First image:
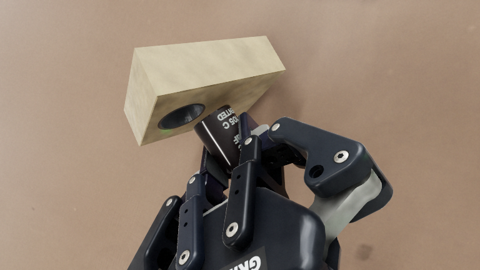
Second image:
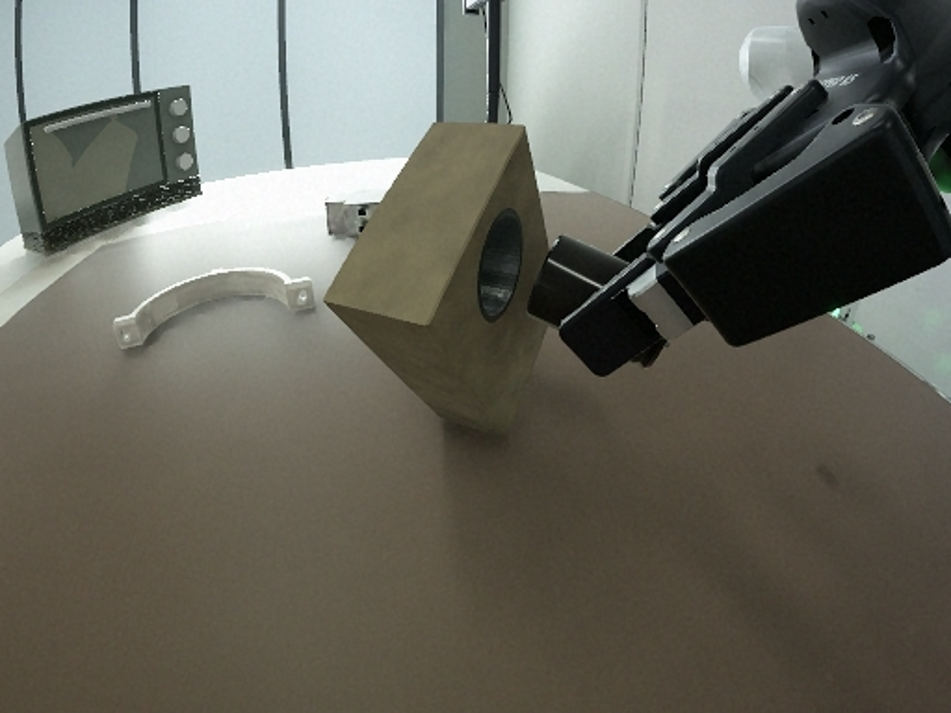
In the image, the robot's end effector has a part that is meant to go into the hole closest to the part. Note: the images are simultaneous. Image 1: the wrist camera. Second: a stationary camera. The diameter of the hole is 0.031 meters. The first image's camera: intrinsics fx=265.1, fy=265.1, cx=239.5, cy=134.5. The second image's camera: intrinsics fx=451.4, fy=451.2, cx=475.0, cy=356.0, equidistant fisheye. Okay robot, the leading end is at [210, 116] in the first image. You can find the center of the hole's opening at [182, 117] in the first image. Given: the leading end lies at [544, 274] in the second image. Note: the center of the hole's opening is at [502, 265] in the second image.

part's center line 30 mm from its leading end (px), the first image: [235, 151]
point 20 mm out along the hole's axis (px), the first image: [194, 142]
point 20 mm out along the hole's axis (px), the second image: [566, 278]
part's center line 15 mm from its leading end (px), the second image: [585, 292]
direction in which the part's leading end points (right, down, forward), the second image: [-0.89, -0.42, 0.19]
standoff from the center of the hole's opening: 8.5 mm
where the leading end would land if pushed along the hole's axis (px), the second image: [520, 269]
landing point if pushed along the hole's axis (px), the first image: [205, 105]

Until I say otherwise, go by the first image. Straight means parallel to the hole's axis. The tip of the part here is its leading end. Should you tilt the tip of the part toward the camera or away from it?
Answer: away

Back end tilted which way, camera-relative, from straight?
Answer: Away from the camera.

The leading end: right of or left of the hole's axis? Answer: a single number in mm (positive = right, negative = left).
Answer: 18.0

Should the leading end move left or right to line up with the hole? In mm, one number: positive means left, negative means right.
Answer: 18.0

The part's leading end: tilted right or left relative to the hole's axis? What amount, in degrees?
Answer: left, 9°

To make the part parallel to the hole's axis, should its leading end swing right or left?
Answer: right

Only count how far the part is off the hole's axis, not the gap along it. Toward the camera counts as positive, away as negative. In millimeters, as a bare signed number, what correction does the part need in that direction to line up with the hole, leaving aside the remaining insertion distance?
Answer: -1.2

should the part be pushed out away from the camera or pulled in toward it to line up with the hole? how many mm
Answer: pushed out away from the camera, 1.2 mm
